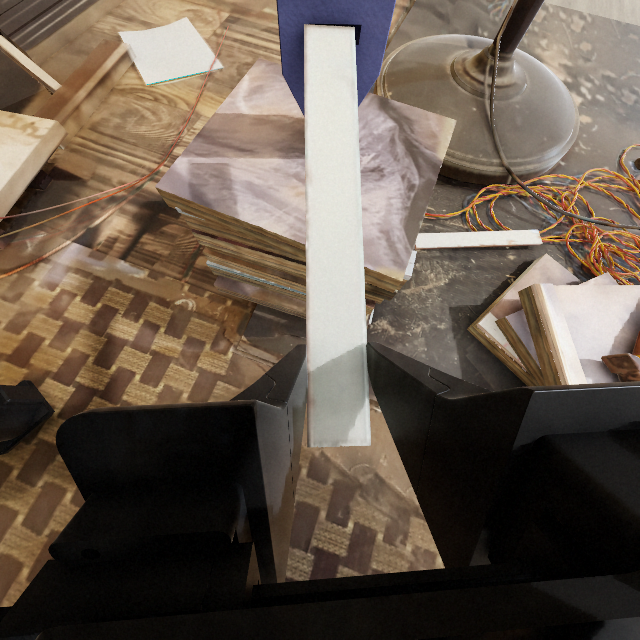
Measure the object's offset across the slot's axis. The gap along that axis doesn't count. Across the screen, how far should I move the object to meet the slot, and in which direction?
2.9 mm to the right
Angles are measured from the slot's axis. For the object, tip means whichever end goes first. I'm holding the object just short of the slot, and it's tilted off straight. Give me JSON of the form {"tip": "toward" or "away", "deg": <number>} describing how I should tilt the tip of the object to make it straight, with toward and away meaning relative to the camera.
{"tip": "away", "deg": 9}
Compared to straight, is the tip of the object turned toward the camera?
Yes
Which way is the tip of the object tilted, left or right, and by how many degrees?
Right, 7 degrees
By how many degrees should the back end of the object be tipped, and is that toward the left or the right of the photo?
7°, toward the right.
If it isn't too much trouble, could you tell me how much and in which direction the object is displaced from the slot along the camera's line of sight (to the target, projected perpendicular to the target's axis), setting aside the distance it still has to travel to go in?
5.0 mm toward the camera
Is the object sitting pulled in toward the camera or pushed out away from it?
Pulled in toward the camera, 5.0 mm.
